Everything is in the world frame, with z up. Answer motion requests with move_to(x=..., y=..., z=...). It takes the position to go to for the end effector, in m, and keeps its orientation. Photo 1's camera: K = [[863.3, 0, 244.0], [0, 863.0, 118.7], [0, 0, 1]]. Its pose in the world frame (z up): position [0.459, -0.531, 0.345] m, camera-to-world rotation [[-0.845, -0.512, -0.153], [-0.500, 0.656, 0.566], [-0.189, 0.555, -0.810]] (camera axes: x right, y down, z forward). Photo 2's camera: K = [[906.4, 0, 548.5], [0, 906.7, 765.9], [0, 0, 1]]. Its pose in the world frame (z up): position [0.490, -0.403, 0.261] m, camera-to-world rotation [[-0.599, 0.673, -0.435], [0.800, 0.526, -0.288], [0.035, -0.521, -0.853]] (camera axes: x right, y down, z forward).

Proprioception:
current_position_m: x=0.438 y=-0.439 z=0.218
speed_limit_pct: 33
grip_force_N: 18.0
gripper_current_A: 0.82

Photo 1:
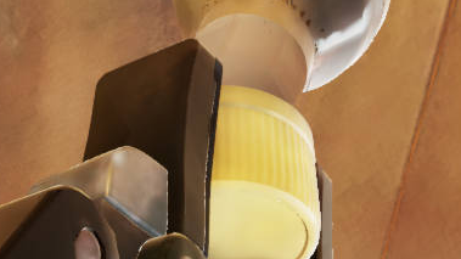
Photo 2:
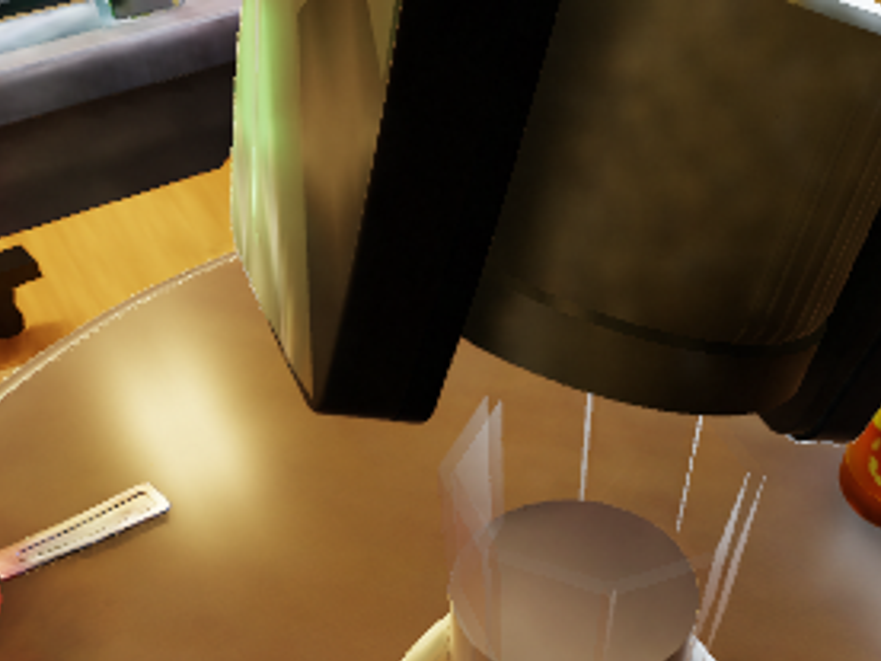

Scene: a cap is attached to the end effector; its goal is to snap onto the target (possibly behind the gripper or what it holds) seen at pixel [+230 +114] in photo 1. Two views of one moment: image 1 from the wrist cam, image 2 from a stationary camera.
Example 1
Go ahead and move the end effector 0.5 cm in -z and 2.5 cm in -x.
move_to(x=0.413, y=-0.439, z=0.213)
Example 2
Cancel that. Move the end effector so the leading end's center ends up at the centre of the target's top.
move_to(x=0.438, y=-0.436, z=0.203)
